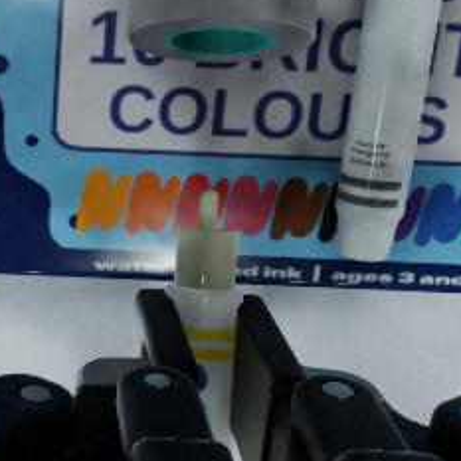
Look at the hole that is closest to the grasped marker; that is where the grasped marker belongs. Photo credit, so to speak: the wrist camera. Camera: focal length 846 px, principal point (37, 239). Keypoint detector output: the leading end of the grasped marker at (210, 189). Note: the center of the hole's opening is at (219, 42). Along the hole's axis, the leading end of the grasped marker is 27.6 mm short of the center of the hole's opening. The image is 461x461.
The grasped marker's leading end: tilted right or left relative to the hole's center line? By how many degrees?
1° right
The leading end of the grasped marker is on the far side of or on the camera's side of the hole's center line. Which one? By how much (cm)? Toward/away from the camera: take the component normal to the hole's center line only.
0.33 cm to the far side
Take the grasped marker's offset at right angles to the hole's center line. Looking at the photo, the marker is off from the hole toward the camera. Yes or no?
No
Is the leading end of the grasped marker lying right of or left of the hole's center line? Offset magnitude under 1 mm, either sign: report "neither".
neither
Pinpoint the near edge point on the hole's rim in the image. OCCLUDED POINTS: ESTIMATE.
(219, 29)
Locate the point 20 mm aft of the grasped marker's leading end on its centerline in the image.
(203, 292)
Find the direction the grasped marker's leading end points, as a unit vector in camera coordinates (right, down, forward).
[0.05, -1.00, -0.06]
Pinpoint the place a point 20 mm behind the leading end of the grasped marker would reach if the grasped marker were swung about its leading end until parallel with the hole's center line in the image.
(204, 292)
